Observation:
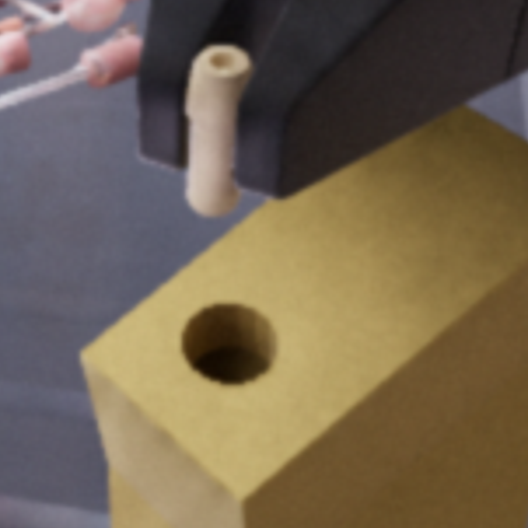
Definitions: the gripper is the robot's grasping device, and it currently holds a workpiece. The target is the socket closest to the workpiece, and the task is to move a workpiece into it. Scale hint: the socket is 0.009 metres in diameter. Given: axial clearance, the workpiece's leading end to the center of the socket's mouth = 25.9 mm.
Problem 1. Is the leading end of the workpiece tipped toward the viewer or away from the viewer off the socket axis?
Toward

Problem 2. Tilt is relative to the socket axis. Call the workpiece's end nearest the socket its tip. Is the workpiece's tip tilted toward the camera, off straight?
Yes.

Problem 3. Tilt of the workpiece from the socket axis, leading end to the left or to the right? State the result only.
Left
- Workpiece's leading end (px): [212, 201]
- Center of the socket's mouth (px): [229, 342]
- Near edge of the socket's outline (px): [232, 384]
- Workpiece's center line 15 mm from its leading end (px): [222, 65]
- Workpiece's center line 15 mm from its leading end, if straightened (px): [203, 91]
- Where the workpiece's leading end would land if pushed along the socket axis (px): [224, 346]
